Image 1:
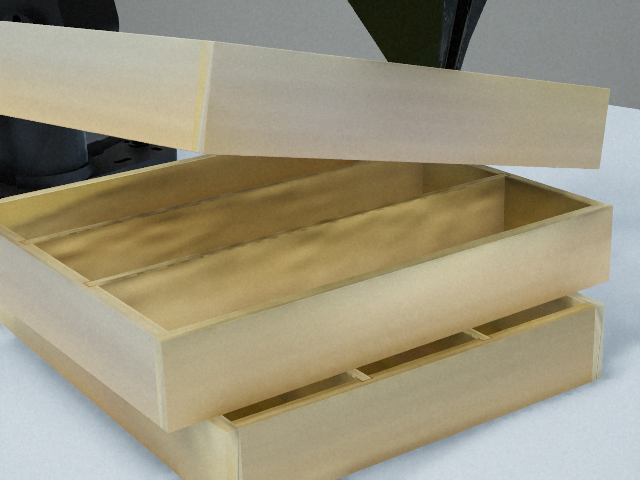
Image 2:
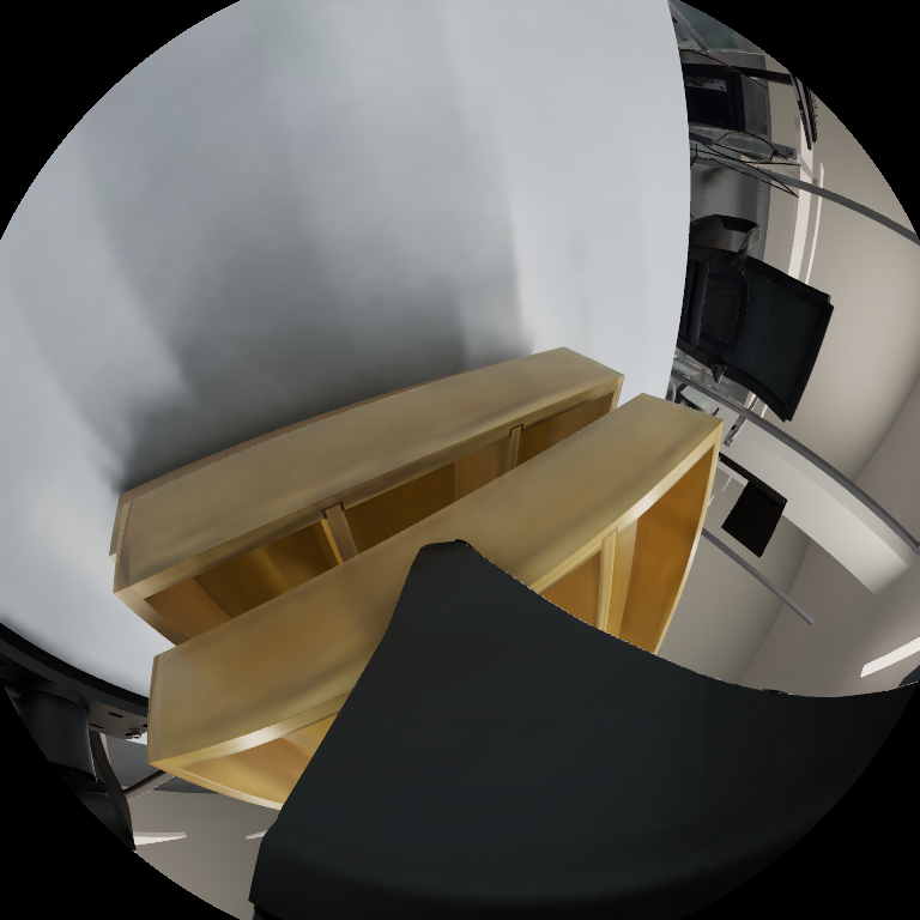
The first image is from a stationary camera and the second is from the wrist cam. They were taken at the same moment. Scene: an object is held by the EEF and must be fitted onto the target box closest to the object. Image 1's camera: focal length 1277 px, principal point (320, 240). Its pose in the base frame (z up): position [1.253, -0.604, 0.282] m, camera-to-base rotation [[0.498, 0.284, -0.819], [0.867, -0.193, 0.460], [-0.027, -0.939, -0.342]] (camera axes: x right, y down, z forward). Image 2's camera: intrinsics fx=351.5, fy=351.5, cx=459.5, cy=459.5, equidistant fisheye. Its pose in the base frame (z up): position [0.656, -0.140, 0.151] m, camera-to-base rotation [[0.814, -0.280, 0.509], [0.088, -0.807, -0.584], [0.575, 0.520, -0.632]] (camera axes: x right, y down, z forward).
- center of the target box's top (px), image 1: (279, 206)
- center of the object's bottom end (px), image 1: (267, 135)
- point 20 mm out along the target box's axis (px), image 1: (277, 168)
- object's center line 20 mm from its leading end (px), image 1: (271, 93)
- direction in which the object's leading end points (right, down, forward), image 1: [-0.11, 0.99, 0.13]
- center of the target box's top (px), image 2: (445, 628)
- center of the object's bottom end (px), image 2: (496, 679)
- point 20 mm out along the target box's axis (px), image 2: (465, 654)
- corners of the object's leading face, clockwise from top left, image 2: (153, 656), (642, 392), (613, 656), (413, 787)
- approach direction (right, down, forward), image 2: [-0.57, -0.52, 0.63]
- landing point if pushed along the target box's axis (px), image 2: (454, 628)
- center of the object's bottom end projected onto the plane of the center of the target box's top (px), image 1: (270, 213)
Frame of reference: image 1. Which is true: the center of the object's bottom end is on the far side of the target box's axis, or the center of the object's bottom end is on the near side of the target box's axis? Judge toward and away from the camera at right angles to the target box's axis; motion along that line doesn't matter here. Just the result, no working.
near side
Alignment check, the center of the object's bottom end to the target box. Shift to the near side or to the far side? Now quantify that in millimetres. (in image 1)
far side, 11 mm
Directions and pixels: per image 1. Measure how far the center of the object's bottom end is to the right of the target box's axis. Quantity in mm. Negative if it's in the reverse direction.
-4
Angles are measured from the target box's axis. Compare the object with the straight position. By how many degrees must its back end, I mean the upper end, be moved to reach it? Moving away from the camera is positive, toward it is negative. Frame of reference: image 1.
-12°
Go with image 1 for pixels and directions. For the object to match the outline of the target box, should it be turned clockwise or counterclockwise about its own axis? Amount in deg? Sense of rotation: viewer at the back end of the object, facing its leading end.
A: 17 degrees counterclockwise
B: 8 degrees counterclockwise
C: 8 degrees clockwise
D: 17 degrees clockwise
C
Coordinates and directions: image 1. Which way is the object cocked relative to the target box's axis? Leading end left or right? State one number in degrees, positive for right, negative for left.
-8
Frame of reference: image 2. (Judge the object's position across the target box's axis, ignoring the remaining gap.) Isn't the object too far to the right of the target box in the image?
Yes
